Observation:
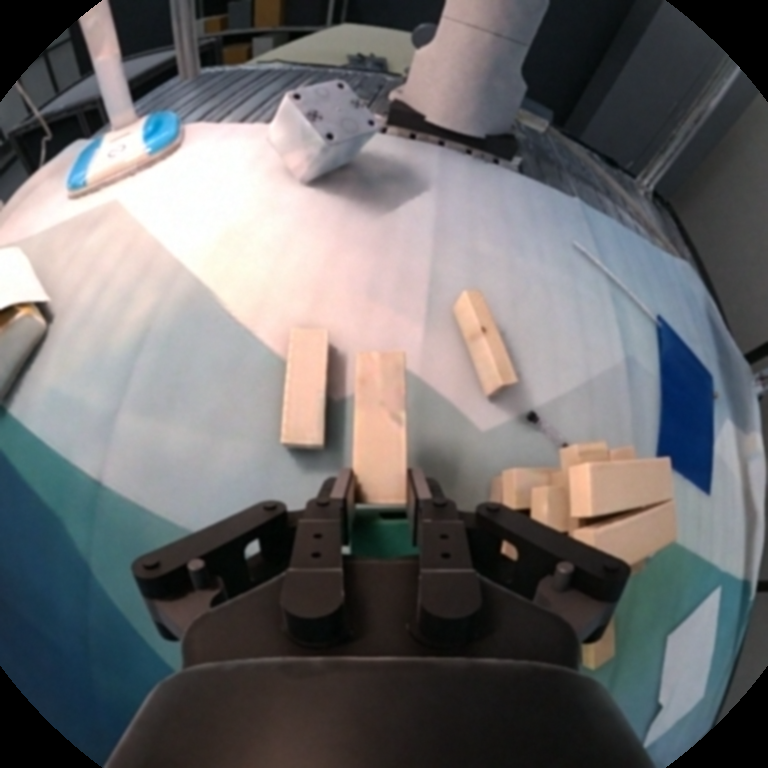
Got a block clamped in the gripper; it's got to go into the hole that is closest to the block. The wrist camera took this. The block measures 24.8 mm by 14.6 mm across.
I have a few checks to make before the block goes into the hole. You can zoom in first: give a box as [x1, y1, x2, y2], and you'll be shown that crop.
[250, 340, 530, 620]
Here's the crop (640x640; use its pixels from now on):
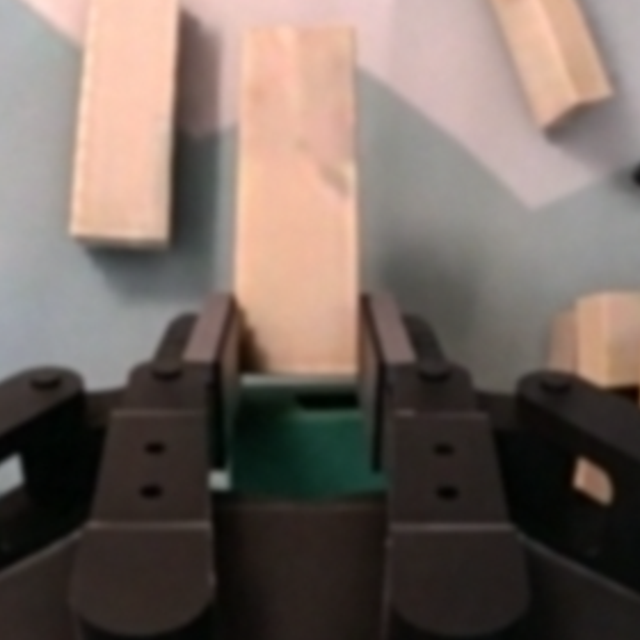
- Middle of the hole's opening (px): (357, 400)
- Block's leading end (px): (298, 375)
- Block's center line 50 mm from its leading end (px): (300, 143)
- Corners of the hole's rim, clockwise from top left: (292, 393), (405, 390), (427, 406), (303, 411)
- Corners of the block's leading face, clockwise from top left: (232, 374), (244, 373), (359, 374), (359, 375)
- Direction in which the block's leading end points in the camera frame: [-0.01, 0.94, -0.35]
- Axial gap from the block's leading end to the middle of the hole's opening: 6.4 mm
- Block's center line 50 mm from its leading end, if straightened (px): (303, 133)
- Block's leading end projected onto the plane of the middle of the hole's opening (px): (298, 404)
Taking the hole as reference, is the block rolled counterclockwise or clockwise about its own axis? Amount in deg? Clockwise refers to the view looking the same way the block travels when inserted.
Clockwise, 13°
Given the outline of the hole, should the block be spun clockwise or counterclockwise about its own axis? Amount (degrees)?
Counterclockwise, 13°
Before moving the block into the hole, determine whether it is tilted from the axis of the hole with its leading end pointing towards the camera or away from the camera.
Towards
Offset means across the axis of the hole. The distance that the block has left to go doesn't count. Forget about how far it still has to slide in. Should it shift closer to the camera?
No
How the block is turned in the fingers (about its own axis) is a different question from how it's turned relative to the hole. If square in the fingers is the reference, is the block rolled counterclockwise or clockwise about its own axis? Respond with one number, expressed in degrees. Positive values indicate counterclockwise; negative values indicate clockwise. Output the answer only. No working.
-5
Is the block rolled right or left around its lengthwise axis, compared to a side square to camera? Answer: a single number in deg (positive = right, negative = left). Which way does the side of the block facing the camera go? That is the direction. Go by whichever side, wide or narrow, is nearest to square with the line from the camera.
-5
